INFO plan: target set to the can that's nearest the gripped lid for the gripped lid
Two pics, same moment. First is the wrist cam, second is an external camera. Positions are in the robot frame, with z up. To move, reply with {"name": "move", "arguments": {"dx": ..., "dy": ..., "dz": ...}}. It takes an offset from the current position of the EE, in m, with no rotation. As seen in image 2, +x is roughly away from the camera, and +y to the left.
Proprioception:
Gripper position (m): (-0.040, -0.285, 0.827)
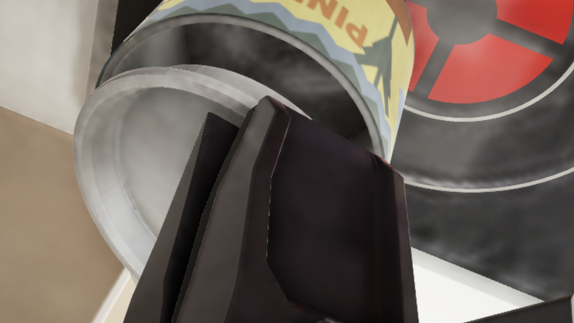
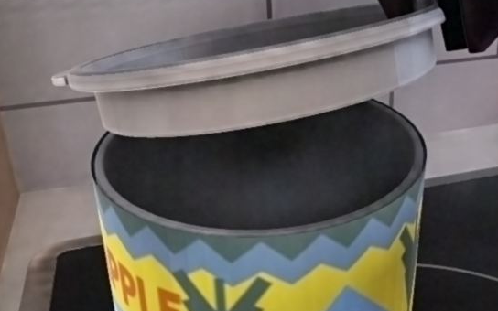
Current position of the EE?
(-0.040, -0.285, 0.827)

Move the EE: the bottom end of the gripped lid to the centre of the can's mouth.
{"name": "move", "arguments": {"dx": 0.005, "dy": 0.002, "dz": -0.013}}

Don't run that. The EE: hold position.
{"name": "move", "arguments": {"dx": 0.000, "dy": 0.000, "dz": 0.000}}
